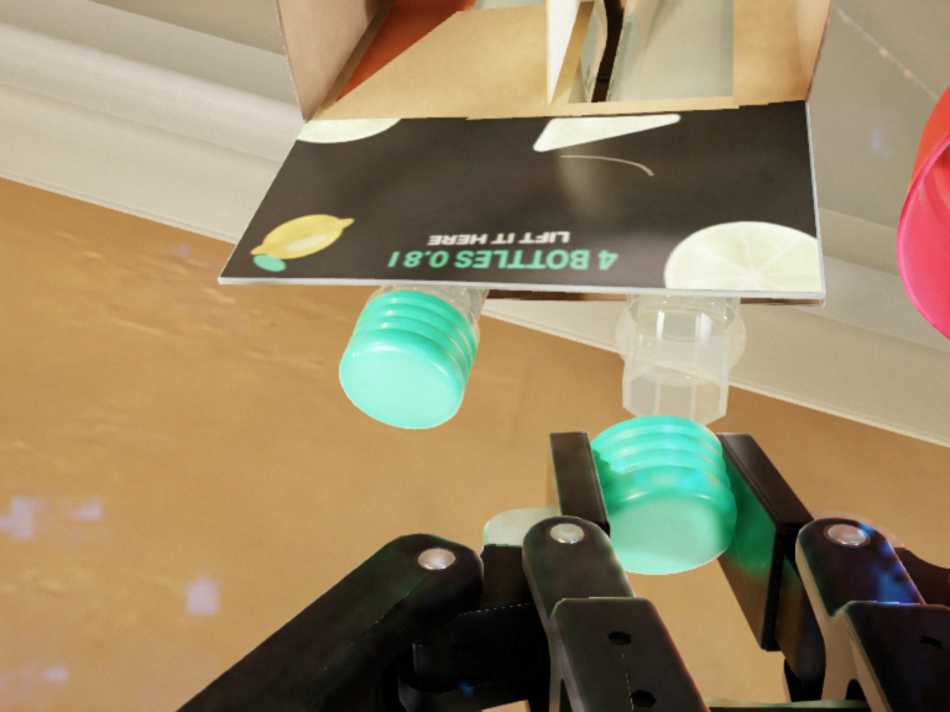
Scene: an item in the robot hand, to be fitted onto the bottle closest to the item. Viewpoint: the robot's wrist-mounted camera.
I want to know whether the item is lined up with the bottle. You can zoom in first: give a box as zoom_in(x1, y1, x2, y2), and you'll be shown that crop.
zoom_in(470, 280, 790, 600)
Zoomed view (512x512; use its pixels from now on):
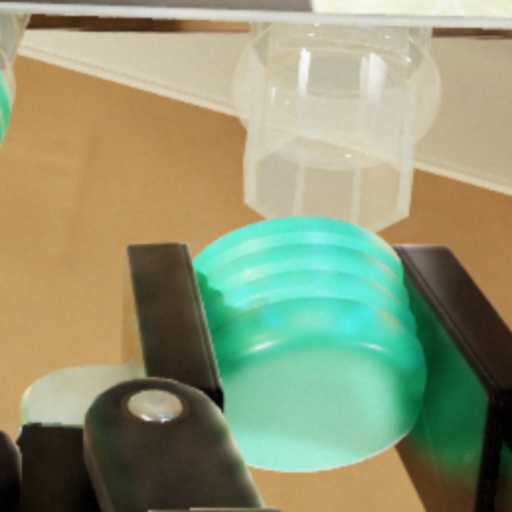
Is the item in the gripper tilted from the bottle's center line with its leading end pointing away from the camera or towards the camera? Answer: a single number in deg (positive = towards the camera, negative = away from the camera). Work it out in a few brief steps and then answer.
If it were straight, the item would be seen about 52° from end-on
It's seen about 51° from end-on
Its tail end leans 52 - 51 = 1° towards the camera, so its leading end points away from the camera
So: -1
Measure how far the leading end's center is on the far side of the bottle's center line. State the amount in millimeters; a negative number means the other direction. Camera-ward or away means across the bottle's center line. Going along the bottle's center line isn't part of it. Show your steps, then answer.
Leading end at [288, 287], bottle at [326, 187]
Gap along the axis ≈ 12.2 mm
Pushed straight on, it lands at [297, 207]
Its miss has a component of 22.9 px away from the camera
Scale that way ≈ 5.59 px/mm
Offset = 22.9 / 5.59 = 4.1 mm
So: 4.1
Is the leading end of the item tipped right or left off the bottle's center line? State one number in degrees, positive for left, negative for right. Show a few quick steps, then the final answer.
Leading end at [288, 287]
10 mm back along its center line: [301, 359]
If it were straight, that would be at [281, 359]
The difference has a component of 19.5 px right
At about 9.34 px/mm, that's 19.5 / 9.34 = 2.1 mm
Its tail end leans asin(2.1 / 10) = 12° that way, so its leading end points left
So: 12
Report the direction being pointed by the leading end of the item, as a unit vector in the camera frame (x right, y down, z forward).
[0.01, -0.70, 0.72]
